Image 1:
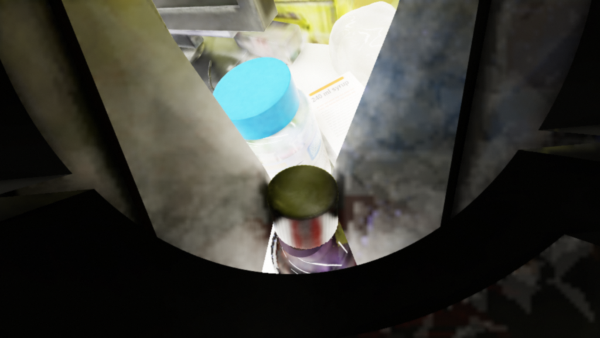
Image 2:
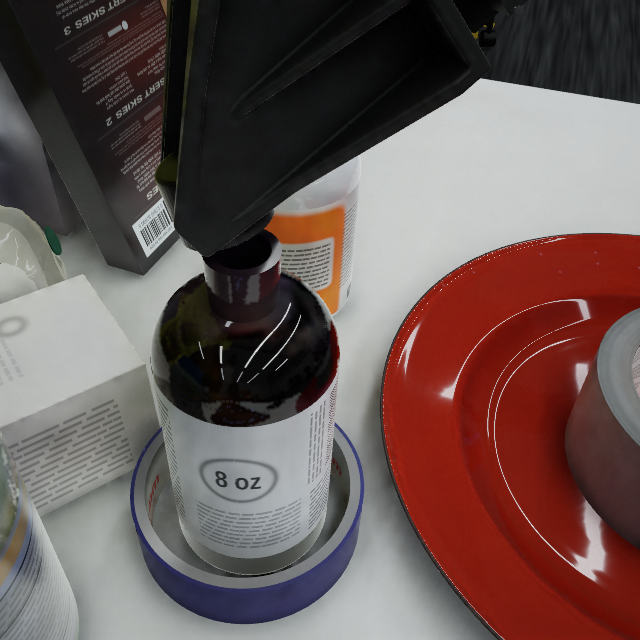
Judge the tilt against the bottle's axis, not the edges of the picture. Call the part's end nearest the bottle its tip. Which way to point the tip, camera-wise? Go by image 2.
Away from the camera.
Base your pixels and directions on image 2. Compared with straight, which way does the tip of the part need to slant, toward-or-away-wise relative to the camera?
Away from the camera
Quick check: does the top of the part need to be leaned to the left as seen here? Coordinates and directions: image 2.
No.
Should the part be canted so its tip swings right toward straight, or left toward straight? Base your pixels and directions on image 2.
Left
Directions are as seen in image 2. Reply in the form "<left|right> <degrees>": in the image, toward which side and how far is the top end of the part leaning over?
left 17
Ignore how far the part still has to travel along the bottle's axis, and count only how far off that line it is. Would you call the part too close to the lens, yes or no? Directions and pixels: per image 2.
No
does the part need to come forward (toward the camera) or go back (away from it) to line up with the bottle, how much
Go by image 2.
forward, 3 mm
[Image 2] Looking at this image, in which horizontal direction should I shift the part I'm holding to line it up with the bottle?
To the right.
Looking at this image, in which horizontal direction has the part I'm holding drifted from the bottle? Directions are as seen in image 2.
To the left.
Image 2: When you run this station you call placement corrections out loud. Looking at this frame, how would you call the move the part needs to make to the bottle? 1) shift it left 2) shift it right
2
